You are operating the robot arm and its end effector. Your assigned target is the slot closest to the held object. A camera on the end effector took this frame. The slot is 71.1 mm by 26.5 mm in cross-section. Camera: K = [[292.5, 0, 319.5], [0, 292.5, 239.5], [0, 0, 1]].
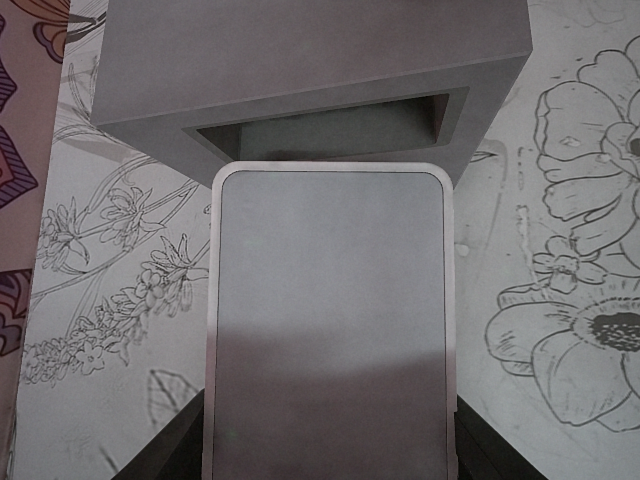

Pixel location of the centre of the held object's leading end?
[331, 172]
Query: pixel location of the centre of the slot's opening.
[320, 137]
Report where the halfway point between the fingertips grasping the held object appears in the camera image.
[328, 403]
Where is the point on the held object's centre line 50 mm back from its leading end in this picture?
[329, 334]
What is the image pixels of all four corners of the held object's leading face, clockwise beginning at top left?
[223, 159], [441, 161], [416, 182], [244, 181]
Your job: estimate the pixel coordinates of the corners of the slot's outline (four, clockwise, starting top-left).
[194, 129], [450, 92], [436, 145], [239, 165]
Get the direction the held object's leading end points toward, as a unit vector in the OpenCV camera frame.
[0.01, -1.00, 0.07]
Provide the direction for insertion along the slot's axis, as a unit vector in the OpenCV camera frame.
[0.01, -0.99, 0.17]
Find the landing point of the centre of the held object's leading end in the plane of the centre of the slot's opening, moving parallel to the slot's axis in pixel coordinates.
[331, 141]
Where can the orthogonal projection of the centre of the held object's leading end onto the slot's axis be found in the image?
[319, 169]
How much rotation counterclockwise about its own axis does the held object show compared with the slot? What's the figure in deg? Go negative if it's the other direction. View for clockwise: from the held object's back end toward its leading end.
-14
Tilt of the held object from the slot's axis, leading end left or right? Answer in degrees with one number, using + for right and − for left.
0
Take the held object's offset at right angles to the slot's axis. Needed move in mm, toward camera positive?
2.3 mm
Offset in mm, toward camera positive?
-2.3 mm
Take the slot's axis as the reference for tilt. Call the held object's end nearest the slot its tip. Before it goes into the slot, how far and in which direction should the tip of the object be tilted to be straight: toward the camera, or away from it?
5° away from the camera
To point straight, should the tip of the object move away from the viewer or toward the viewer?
away
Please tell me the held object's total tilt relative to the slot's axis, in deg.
5 degrees
